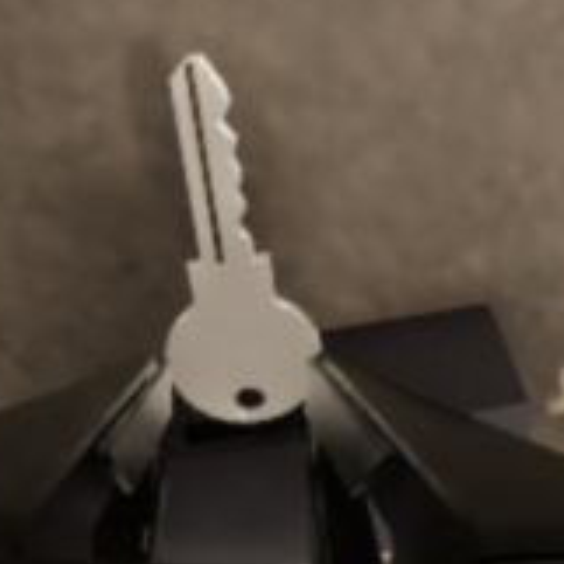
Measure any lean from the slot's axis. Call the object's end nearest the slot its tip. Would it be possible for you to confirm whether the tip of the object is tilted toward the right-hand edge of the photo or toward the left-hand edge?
It is tilted toward the left-hand edge.
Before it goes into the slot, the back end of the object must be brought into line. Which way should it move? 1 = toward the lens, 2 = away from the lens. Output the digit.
1
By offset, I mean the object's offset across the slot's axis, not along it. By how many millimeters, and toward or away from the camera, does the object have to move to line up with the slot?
7.4 mm away from the camera.
